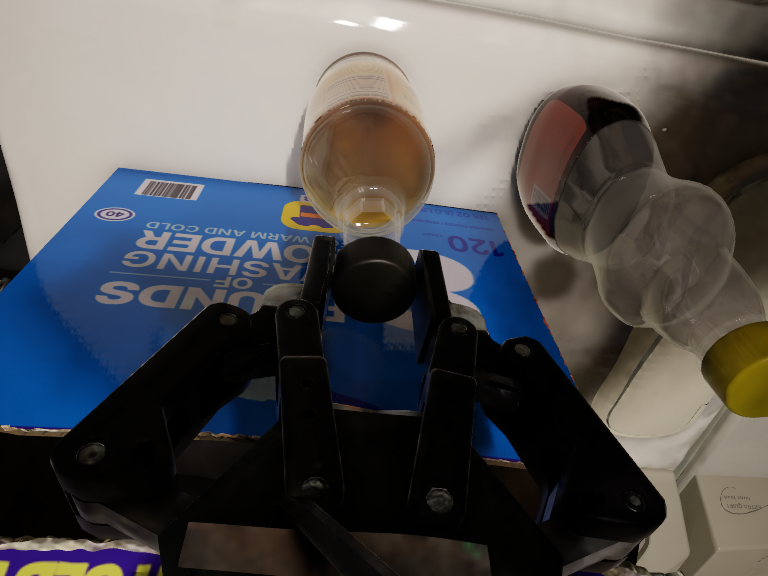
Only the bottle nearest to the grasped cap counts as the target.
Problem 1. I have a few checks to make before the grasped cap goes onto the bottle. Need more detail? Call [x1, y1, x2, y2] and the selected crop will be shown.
[280, 170, 430, 320]
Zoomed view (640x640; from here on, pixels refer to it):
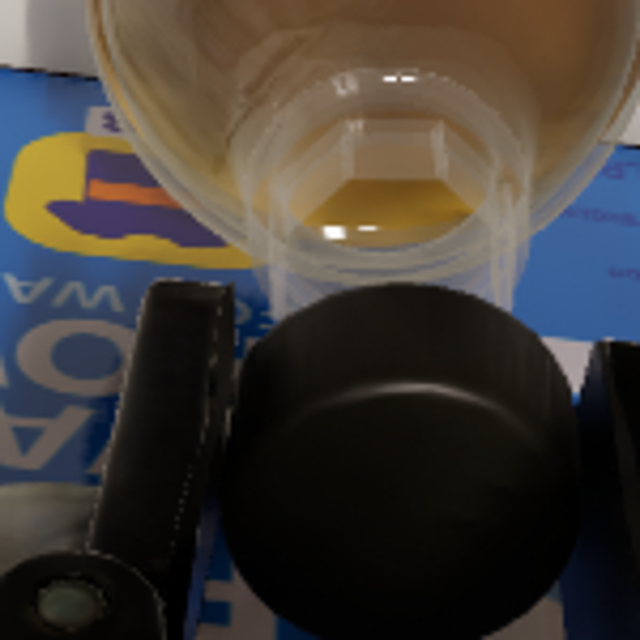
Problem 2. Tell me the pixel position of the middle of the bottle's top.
(393, 277)
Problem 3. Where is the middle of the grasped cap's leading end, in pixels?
(400, 430)
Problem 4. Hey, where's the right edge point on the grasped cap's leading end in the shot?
(577, 423)
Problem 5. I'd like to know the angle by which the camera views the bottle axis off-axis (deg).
29°
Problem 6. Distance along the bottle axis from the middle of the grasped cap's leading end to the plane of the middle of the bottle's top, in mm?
26.4 mm
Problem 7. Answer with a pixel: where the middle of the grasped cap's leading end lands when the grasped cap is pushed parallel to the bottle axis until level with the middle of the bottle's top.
(391, 277)
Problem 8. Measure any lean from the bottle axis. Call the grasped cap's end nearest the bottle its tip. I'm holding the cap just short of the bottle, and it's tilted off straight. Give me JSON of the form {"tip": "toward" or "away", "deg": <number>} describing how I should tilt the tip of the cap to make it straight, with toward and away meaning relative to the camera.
{"tip": "away", "deg": 3}
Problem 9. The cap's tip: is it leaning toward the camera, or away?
toward
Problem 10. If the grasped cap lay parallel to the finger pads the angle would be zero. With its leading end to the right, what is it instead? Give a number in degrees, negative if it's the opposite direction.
-1
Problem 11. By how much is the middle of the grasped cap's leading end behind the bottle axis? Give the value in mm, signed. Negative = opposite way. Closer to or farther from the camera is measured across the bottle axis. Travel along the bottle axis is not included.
0.1
